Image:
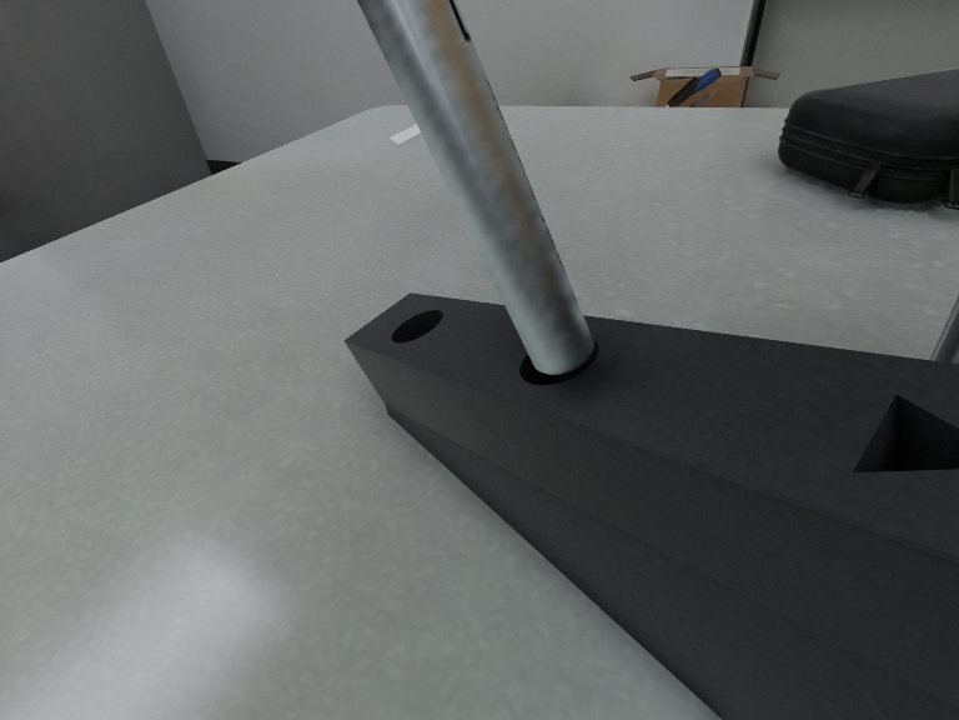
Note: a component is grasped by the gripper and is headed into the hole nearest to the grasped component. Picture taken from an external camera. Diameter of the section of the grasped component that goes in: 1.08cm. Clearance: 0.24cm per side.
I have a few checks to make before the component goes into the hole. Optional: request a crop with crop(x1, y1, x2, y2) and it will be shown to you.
crop(390, 90, 780, 480)
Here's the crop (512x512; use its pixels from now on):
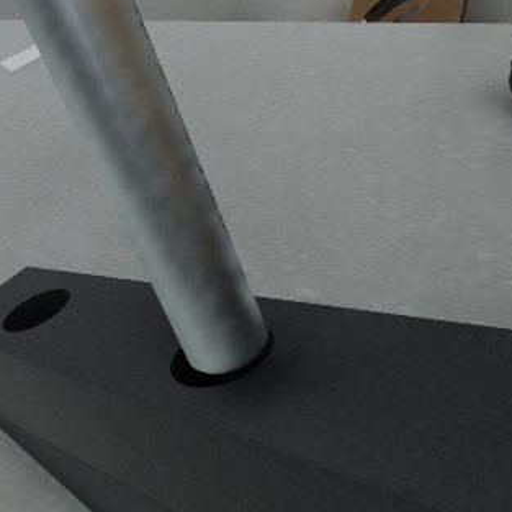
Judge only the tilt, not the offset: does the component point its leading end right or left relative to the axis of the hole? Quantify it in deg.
2° right
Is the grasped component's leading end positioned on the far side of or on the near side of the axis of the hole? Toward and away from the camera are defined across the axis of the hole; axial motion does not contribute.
near side
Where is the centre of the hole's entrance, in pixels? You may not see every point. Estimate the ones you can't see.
(220, 352)
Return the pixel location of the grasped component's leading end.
(230, 351)
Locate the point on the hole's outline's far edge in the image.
(211, 327)
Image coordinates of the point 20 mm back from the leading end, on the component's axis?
(170, 216)
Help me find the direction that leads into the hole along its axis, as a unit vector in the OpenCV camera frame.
[0.39, 0.79, 0.48]
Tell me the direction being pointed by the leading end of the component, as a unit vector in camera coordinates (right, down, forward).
[0.43, 0.78, 0.46]
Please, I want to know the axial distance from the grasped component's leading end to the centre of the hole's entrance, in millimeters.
4.9
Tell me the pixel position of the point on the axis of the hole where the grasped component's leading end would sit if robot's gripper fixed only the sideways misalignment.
(209, 325)
